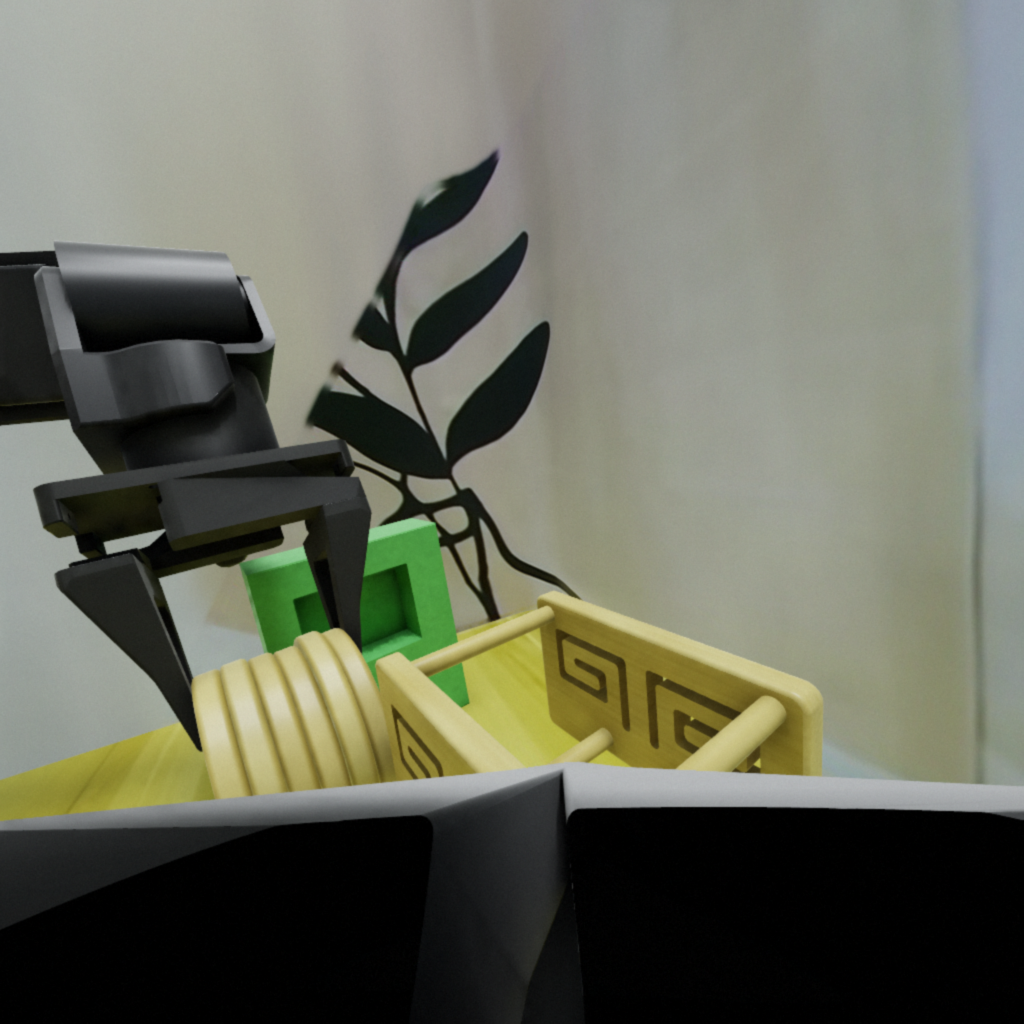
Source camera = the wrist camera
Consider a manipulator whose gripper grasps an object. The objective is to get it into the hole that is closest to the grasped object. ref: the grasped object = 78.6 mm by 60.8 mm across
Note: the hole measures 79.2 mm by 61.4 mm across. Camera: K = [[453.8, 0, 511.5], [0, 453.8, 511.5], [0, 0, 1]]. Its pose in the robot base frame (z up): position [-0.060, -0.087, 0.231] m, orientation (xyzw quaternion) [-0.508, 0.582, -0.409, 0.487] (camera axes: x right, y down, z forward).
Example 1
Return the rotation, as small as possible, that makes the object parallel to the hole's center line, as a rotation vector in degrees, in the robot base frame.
[-1, 1, 1]
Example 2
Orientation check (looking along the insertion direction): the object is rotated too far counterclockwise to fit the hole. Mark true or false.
False
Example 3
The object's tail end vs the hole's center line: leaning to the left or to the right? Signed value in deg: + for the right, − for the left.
-1
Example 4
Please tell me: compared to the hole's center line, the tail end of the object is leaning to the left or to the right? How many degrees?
1° left
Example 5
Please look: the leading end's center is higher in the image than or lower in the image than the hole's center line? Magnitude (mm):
18.3 mm higher
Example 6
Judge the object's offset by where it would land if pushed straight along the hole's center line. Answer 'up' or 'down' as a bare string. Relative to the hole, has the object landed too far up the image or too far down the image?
up
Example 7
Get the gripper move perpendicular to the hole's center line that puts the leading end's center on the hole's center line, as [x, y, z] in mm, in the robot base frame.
[1.0, -1.4, -18.9]
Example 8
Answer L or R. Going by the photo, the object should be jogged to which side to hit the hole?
R
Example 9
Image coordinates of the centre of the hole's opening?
(363, 620)
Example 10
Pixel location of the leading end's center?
(482, 689)
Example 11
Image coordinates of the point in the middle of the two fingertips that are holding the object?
(576, 804)
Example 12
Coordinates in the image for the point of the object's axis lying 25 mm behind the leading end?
(519, 718)
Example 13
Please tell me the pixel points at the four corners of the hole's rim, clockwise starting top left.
(292, 599), (406, 562), (422, 638), (314, 684)
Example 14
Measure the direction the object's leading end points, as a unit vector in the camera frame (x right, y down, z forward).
[-0.58, -0.09, 0.81]
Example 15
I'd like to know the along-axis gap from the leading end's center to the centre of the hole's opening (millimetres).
167.1
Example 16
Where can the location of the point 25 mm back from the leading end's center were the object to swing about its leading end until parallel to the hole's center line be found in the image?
(519, 716)
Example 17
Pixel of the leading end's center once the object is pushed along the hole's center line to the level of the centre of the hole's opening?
(354, 596)
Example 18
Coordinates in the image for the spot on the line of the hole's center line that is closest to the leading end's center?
(493, 728)
